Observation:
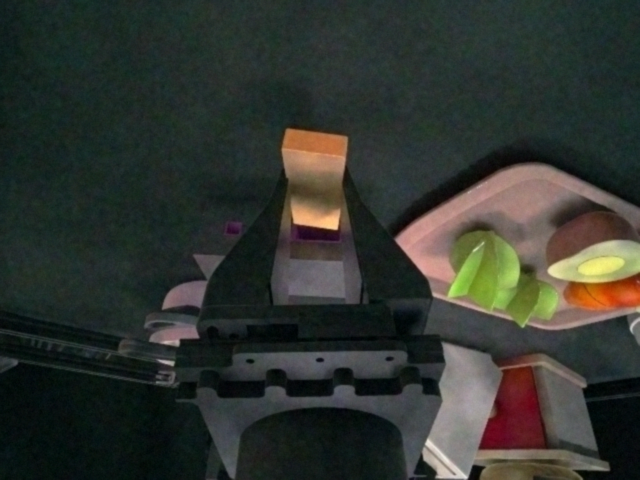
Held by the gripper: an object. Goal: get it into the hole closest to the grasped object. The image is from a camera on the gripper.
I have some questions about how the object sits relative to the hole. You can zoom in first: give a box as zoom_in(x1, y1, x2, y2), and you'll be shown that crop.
zoom_in(190, 70, 440, 320)
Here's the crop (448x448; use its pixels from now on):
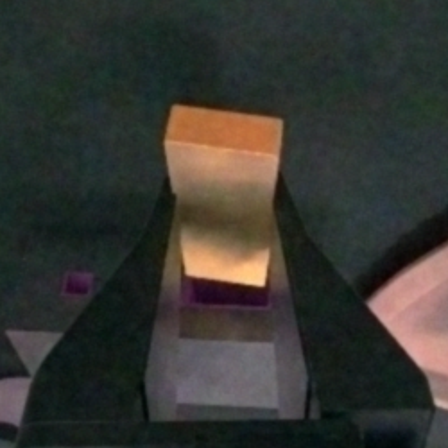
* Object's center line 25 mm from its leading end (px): [226, 231]
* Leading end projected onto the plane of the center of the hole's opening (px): [228, 298]
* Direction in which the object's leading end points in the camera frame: [0.00, 0.34, 0.94]
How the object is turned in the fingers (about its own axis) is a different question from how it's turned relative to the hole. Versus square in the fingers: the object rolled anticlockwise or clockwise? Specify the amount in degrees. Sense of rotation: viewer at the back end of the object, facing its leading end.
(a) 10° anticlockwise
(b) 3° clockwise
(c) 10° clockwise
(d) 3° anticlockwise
c
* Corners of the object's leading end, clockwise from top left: [191, 247], [268, 258], [264, 287], [185, 275]
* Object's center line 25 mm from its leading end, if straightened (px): [225, 217]
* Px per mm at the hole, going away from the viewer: 2.6
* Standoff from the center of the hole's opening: 18.6 mm
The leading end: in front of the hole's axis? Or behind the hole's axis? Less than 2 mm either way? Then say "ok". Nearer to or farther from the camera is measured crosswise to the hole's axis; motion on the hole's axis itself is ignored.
In front
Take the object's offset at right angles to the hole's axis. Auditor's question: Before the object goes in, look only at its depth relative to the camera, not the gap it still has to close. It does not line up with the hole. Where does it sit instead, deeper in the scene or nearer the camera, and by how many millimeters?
Nearer the camera, 3.0 mm
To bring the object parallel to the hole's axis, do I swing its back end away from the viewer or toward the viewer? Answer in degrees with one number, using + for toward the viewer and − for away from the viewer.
-11
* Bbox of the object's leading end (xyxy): [185, 247, 268, 287]
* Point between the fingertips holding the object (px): [227, 191]
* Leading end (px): [227, 267]
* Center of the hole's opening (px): [229, 290]
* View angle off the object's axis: 23°
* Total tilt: 11°
